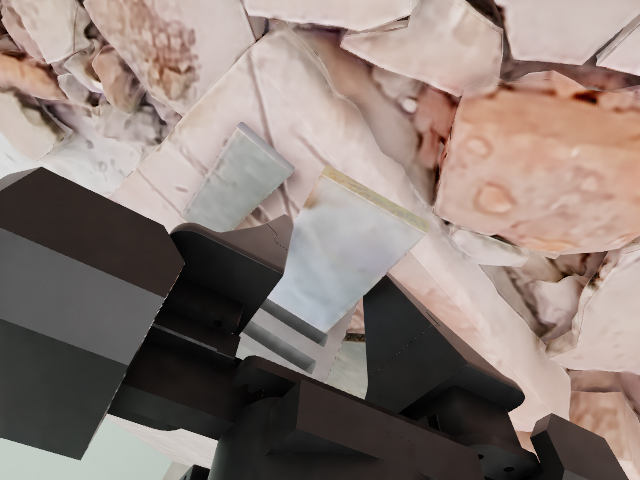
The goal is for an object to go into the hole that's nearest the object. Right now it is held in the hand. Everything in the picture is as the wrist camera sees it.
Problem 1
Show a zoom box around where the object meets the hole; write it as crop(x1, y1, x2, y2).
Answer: crop(230, 110, 470, 350)
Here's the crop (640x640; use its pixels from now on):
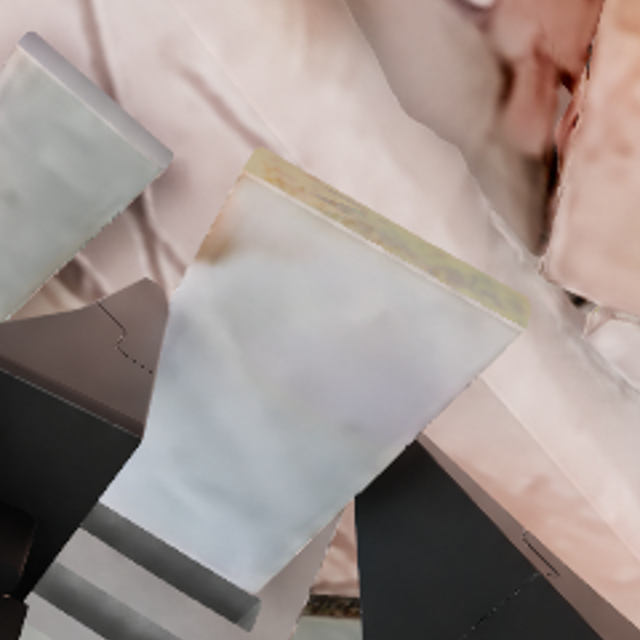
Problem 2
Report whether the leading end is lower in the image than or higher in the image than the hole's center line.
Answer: Higher
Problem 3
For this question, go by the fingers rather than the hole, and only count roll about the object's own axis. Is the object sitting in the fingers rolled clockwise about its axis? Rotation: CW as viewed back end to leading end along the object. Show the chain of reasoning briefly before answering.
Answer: Across its leading end, its midline runs from [76, 472] to [259, 582]
Square in the fingers, that would run from [68, 489] to [265, 564]
So it's rolled about 11° clockwise
Answer: Yes
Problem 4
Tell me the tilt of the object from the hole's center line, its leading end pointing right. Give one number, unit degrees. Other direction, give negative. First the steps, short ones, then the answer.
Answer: Leading end at [168, 527]
50 mm back along its center line: [254, 413]
If it were straight, that would be at [259, 407]
The difference has a component of 5.9 px left
At about 5.45 px/mm, that's 5.9 / 5.45 = 1.1 mm
Its back end leans asin(1.1 / 50) = 1° that way, so its leading end points right
Answer: 1
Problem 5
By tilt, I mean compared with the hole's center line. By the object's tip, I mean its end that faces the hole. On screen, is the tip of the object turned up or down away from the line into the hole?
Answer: up
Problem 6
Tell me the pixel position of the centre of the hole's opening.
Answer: [168, 562]
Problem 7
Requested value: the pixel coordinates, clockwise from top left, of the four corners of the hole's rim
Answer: [88, 491], [264, 601], [249, 634], [68, 521]
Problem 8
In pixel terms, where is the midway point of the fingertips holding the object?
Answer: [277, 369]
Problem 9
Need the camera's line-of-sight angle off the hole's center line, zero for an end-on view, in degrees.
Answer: 29°
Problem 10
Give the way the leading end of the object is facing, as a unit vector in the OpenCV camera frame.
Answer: [-0.35, 0.54, 0.77]
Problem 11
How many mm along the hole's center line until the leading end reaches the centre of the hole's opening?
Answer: 11.9 mm
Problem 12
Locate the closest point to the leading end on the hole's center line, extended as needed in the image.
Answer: [185, 540]
